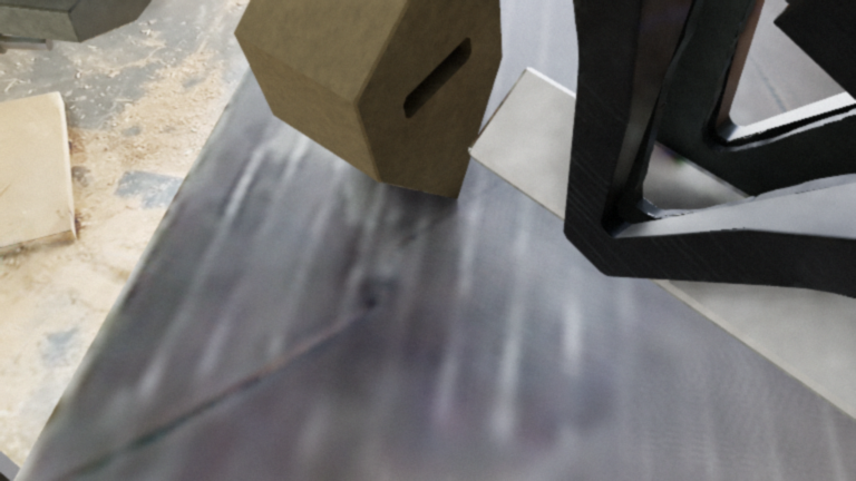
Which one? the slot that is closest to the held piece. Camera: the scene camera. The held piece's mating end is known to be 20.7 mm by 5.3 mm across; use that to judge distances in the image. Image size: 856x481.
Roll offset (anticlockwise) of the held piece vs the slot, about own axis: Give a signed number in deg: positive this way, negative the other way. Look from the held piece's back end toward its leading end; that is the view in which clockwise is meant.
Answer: +19

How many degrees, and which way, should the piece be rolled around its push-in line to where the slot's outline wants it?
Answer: 19° clockwise.

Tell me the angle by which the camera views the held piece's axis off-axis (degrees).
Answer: 66

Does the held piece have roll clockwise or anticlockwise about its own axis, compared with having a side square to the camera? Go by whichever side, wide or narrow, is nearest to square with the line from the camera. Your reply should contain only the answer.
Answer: clockwise

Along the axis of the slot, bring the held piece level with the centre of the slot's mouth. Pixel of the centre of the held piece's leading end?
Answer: (436, 77)

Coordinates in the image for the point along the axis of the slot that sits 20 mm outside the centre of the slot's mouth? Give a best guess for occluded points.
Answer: (518, 119)

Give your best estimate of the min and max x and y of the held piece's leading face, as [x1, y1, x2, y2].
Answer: [463, 66, 529, 152]

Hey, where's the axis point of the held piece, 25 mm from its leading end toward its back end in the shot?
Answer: (601, 179)

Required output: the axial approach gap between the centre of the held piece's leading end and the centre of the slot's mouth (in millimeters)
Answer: 15.2

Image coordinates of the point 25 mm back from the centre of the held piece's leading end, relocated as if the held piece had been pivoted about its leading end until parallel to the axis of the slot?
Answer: (607, 168)

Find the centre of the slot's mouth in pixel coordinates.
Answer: (438, 77)

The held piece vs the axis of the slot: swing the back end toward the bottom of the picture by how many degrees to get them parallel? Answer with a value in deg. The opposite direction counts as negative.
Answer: -5

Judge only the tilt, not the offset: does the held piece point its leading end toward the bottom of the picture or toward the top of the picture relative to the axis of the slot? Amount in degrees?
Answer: 5° up

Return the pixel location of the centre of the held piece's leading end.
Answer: (496, 109)

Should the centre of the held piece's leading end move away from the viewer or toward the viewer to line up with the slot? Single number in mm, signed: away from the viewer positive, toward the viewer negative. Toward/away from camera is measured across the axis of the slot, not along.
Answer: +0.5
